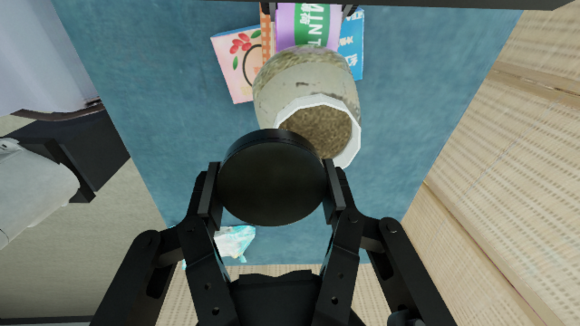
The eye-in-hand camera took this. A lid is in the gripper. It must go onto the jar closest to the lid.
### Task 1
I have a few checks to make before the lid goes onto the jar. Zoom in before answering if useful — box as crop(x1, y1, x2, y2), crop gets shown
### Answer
crop(140, 40, 390, 290)
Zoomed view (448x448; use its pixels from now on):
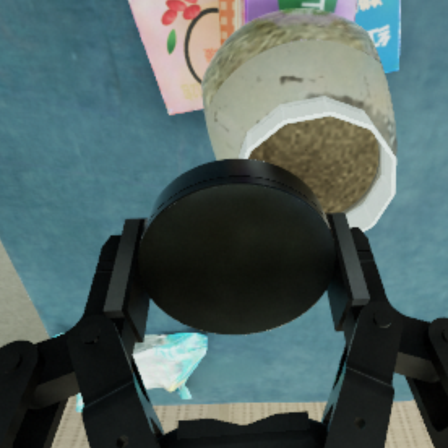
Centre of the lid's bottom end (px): (238, 239)
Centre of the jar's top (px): (316, 190)
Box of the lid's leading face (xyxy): [146, 158, 326, 302]
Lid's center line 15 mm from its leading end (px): (239, 266)
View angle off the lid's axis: 37°
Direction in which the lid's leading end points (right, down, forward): [-0.09, -0.55, 0.83]
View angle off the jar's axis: 34°
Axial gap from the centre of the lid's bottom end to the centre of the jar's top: 7.1 mm
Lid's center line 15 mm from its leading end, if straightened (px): (237, 268)
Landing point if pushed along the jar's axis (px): (239, 227)

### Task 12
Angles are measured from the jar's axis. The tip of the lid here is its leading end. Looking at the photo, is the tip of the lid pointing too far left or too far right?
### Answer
It's pointing too far left.

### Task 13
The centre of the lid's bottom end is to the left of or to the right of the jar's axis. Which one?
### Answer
Left

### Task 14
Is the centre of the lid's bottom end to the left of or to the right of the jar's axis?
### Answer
Left

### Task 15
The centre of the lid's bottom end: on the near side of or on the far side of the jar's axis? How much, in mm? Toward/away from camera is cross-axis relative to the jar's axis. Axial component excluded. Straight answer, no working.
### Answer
Far side, 13.7 mm

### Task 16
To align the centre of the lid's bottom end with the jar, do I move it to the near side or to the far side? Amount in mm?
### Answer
Near side, 13.7 mm

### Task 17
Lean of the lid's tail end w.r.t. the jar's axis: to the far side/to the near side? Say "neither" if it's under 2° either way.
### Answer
Near side

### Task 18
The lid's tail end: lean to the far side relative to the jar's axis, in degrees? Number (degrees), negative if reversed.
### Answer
-4
